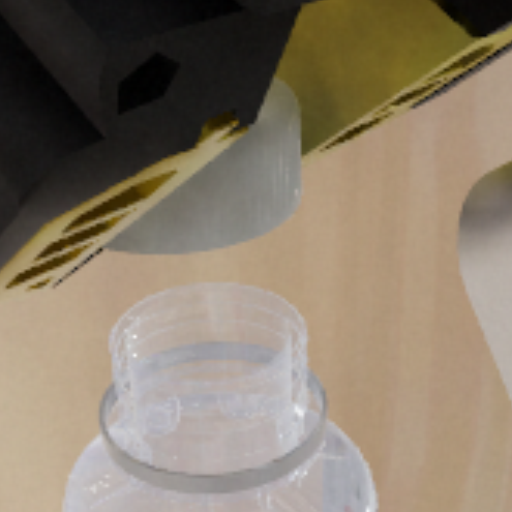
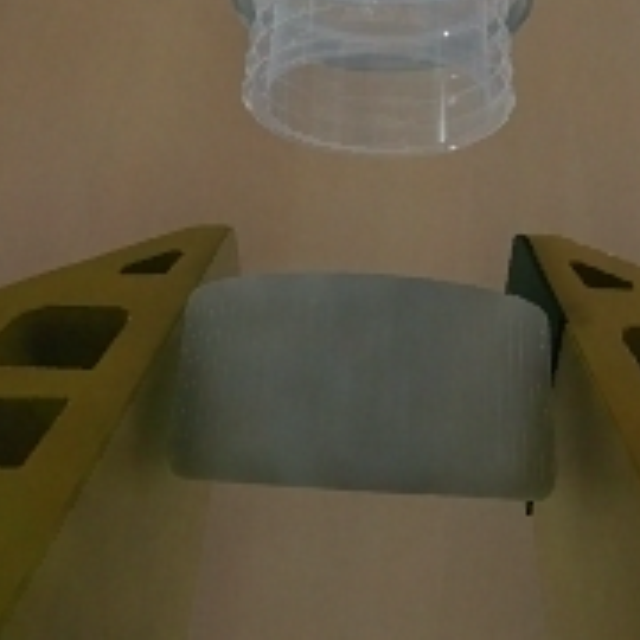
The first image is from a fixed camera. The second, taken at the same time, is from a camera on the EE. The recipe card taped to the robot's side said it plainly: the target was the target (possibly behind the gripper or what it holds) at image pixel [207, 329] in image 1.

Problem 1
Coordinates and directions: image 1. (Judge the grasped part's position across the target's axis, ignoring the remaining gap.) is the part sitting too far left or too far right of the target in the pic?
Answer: too far left
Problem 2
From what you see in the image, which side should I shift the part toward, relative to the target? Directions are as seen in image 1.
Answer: The right
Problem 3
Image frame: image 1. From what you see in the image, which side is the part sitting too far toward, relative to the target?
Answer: The left
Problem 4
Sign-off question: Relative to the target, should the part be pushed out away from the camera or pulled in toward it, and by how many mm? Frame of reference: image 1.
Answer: In toward the camera, 4.5 mm
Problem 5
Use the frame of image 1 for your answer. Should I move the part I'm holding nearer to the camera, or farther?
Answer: I should move it nearer.
